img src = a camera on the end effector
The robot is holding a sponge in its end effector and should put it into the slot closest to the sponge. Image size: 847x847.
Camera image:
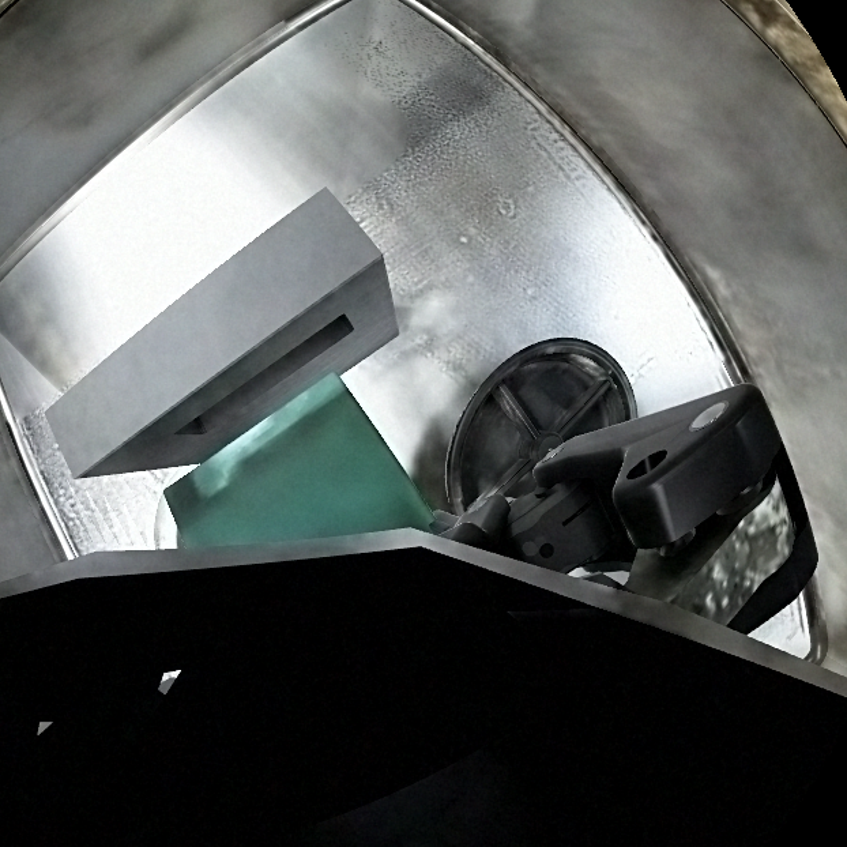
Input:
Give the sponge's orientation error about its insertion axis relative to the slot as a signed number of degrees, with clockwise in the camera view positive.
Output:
3°

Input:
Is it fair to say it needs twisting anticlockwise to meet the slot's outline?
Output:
Yes

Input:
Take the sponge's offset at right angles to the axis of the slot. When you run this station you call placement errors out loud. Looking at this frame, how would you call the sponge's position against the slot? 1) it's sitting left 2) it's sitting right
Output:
1

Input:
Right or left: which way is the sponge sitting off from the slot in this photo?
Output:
left

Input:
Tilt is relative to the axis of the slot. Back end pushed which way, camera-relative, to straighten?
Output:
Away from the camera.

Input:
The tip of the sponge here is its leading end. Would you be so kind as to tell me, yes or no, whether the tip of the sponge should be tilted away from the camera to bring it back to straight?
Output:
No

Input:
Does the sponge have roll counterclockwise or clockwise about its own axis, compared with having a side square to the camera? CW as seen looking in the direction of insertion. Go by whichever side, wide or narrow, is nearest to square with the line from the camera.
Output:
Counterclockwise

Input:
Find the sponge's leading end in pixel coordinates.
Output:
(259, 443)

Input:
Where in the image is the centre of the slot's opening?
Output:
(266, 380)

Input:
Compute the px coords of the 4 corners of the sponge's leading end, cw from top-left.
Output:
(160, 490), (332, 367), (353, 396), (199, 503)

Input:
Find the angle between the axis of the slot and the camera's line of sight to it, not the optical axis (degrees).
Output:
75 degrees

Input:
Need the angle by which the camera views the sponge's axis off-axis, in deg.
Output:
62 degrees

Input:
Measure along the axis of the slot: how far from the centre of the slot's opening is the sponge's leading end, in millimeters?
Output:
17.9 mm

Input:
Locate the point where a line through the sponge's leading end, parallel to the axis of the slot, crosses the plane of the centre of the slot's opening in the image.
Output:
(233, 400)
